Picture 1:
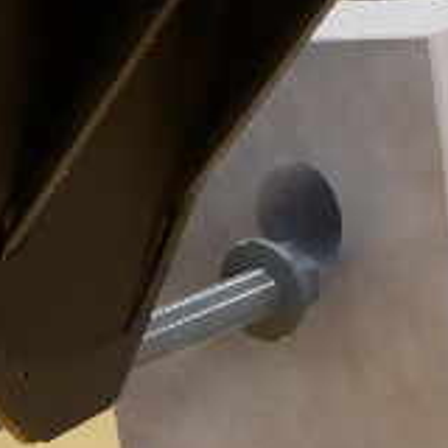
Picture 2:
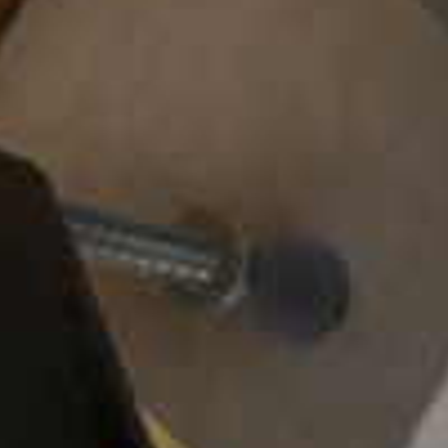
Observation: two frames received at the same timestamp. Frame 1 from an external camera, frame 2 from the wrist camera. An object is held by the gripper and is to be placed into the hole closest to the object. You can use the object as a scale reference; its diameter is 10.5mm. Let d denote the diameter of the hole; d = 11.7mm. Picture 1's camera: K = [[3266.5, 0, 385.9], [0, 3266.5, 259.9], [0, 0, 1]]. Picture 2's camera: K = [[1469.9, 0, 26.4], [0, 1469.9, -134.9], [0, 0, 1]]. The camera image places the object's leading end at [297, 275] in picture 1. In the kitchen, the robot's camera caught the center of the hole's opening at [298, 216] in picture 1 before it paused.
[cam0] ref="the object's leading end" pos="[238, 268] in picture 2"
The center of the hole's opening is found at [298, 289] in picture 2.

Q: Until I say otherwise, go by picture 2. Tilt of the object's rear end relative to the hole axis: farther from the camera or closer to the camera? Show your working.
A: If it were straight, the object would be seen about 36° from end-on
It's seen about 40° from end-on
Its rear end leans 40 - 36 = 4° farther from the camera, so its leading end points closer to the camera
So: farther

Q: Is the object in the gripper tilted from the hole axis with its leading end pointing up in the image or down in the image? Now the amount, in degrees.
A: up, 3 degrees

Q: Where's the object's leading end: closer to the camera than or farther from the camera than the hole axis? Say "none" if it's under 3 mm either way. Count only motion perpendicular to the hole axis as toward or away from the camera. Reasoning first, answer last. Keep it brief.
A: Picture 2: leading end at [238, 268], hole at [298, 289]
Picture 1: leading end at [297, 275], hole at [298, 216]
Let g be the gap along the axis, d the offset away from picture 2's camera, and s the offset downward in picture 2
s ≈ -0.1 mm
In picture 2 it looks 6.3 mm out along the axis: 0.55 g + 0.83 d = 6.3
In picture 1 it looks 1.8 mm out along the axis: 0.7 g - 0.05 d - 0.71 s = 1.8
Solving: g = 2.9 mm, d = 5.7 mm
So: farther
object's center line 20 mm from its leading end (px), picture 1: [169, 330]
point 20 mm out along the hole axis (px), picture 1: [159, 257]
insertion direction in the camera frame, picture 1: [0.66, -0.21, 0.72]
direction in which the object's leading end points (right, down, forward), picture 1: [0.60, -0.26, 0.76]
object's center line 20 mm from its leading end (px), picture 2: [103, 236]
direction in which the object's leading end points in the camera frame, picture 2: [0.73, 0.32, 0.61]
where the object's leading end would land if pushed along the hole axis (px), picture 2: [254, 273]
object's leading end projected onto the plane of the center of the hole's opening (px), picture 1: [316, 269]

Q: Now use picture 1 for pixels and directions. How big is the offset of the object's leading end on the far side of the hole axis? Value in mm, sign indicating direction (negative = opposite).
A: -0.2
